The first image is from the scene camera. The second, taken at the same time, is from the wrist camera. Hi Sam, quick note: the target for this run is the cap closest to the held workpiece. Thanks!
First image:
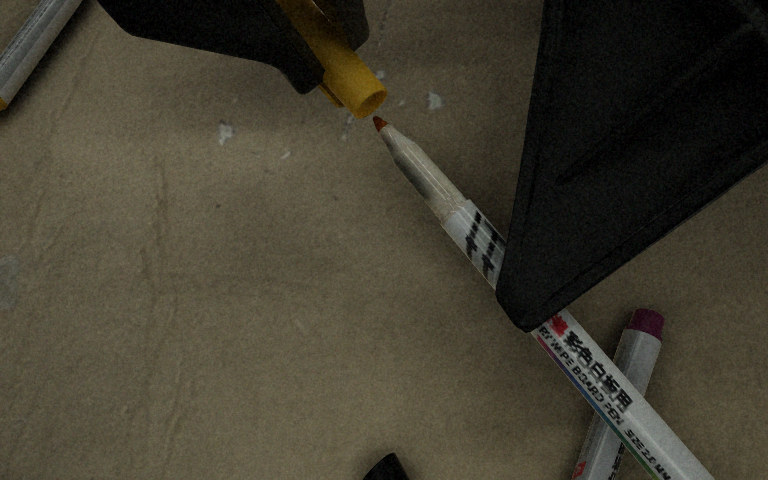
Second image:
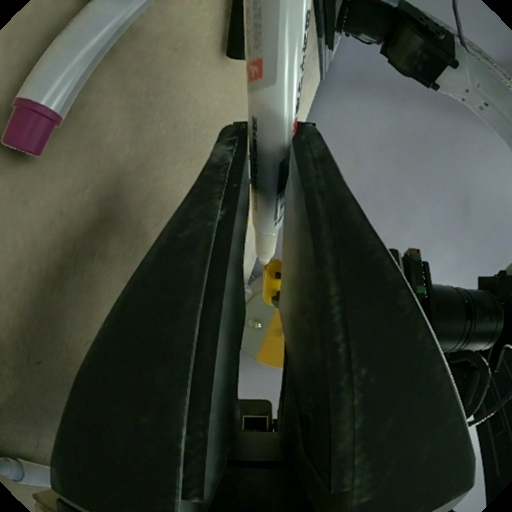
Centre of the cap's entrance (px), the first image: (371, 104)
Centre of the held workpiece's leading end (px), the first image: (374, 116)
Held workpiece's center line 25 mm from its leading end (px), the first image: (433, 186)
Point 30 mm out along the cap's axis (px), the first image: (446, 190)
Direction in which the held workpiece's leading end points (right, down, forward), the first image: [-0.62, -0.75, 0.22]
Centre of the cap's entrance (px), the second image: (277, 269)
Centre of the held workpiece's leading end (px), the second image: (264, 264)
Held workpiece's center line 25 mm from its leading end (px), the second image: (266, 235)
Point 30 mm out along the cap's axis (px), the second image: (283, 234)
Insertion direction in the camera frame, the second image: [0.01, 0.45, 0.89]
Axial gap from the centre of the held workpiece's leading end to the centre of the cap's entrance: 1 mm
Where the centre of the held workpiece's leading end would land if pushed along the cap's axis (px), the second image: (264, 265)
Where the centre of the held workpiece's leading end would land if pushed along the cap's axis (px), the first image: (372, 114)

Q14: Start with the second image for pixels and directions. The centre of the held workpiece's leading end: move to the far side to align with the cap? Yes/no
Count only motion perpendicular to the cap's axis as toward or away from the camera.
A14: No

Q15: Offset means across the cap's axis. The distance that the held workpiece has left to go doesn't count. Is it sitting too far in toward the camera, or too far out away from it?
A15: Too far out away from it

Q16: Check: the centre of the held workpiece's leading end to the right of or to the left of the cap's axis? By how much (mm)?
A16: Left, 6 mm

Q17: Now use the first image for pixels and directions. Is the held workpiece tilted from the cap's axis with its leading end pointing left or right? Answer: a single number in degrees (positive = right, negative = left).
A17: 0

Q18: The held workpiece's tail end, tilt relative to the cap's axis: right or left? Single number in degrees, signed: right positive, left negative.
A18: 0
